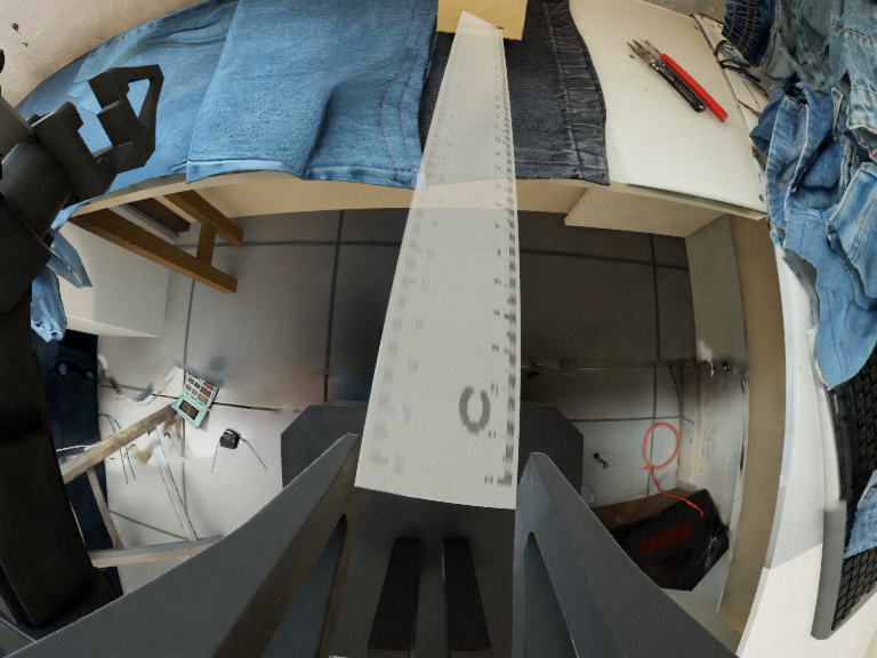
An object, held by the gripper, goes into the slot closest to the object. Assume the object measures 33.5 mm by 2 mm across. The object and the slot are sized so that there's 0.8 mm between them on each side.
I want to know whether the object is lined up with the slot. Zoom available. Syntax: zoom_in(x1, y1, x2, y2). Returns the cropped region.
zoom_in(420, 0, 540, 120)
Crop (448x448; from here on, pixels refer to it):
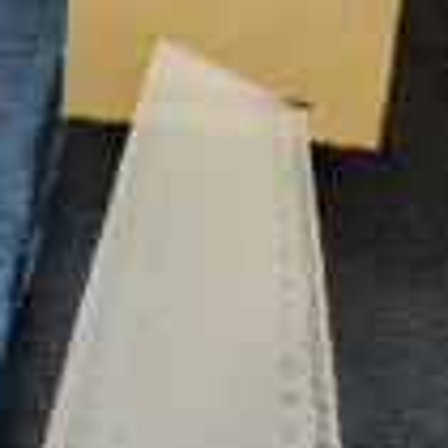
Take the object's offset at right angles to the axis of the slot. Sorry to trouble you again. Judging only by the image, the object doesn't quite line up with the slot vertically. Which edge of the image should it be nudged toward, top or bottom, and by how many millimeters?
Bottom, 6.1 mm
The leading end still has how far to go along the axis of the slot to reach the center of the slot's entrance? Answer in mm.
Unclear when looking along the axis: probably 0 to 27 mm. A side view would settle it.
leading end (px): [230, 77]
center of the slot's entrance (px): [228, 99]
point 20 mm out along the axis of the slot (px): [230, 114]
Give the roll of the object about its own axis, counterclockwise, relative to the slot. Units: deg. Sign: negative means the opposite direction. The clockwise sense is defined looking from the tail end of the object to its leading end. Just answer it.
-23
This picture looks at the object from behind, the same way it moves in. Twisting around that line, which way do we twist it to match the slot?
Counterclockwise.
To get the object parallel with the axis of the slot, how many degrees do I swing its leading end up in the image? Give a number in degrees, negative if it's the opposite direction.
-5
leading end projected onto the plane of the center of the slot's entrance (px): [230, 73]
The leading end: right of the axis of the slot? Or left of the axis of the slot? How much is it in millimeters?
right, 0.2 mm
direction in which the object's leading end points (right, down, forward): [0.10, -0.86, 0.51]
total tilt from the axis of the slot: 6 deg
